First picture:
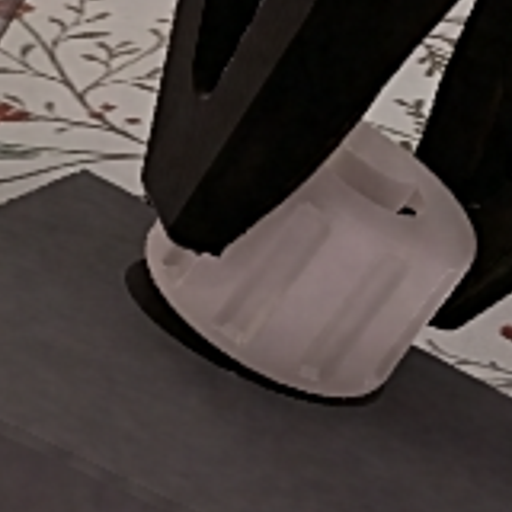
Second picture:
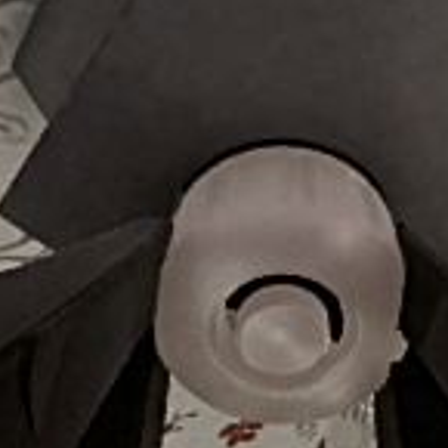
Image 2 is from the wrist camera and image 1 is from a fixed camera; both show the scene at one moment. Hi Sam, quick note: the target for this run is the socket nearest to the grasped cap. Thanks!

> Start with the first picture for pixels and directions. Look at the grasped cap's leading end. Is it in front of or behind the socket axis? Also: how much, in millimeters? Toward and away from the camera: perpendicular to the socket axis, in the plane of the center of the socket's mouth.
behind, 0.1 mm

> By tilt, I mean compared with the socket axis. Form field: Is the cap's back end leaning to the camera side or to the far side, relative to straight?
The back end leans 9° to the camera side.

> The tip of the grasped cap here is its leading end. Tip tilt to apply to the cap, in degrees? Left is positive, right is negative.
-6°

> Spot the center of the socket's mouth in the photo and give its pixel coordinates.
(261, 330)

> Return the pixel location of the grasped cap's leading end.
(273, 305)

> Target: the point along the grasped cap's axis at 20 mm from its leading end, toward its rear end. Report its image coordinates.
(376, 163)

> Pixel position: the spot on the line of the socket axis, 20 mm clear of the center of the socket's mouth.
(348, 172)

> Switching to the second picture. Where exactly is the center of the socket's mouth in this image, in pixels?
(281, 236)

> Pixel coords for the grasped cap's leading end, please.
(282, 251)

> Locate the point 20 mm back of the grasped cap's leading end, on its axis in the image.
(282, 335)

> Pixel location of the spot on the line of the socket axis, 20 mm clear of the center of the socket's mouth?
(283, 341)

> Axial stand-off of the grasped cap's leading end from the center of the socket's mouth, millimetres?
3.2 mm

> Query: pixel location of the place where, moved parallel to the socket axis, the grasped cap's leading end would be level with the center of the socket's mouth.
(282, 237)

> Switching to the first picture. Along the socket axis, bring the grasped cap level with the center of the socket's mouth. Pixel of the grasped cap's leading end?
(260, 329)
